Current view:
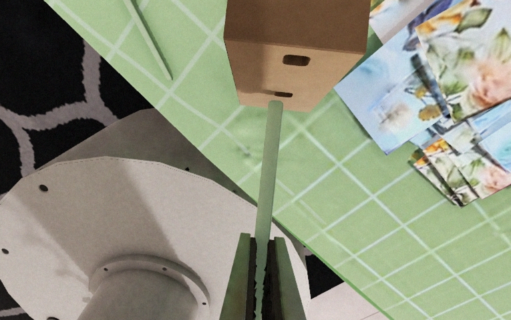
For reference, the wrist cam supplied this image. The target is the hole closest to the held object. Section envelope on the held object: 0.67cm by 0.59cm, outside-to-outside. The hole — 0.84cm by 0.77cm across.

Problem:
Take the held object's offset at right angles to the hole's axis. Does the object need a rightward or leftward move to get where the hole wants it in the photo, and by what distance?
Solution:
Rightward, 3 mm
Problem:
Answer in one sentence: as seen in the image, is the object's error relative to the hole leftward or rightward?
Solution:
Its error is leftward.
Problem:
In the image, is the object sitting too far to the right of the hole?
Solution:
No
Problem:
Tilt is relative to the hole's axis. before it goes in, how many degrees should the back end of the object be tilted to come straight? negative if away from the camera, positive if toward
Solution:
-11°
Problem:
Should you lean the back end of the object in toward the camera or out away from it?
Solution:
away
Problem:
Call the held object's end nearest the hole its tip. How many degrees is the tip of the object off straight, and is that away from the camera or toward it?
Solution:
11°, away from the camera
